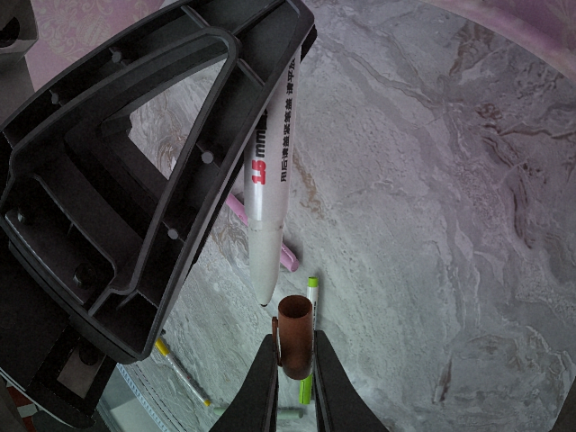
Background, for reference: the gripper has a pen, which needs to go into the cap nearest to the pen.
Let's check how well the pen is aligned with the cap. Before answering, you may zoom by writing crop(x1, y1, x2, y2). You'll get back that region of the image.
crop(210, 200, 380, 370)
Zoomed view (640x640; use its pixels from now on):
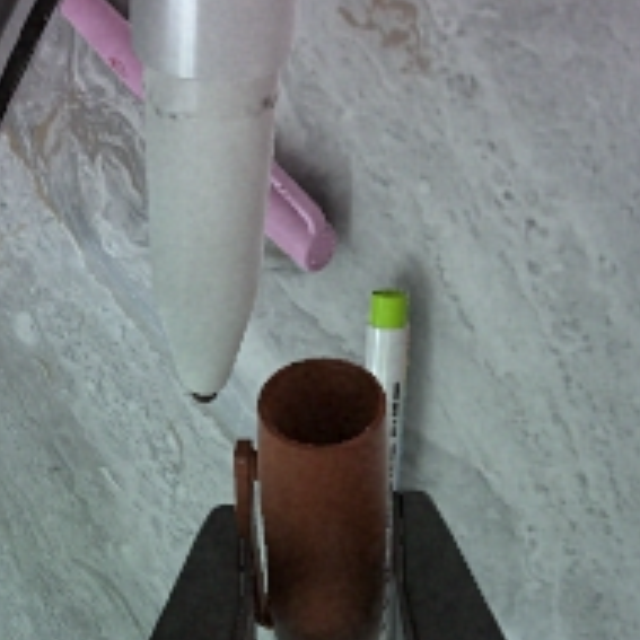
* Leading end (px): (204, 399)
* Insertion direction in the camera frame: [0.03, 0.88, 0.47]
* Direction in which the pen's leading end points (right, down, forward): [-0.07, 0.88, 0.47]
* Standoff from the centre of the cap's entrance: 2.9 mm
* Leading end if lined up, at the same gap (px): (321, 377)
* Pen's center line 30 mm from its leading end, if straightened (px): (162, 66)
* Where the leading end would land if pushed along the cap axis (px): (207, 423)

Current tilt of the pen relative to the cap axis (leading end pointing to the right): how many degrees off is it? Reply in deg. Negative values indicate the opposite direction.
-5.8

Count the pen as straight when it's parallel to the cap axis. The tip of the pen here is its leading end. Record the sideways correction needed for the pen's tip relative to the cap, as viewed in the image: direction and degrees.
Right, 5.8°

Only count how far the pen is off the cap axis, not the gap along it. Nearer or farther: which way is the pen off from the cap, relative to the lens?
Nearer

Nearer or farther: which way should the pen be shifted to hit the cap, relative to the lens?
Farther
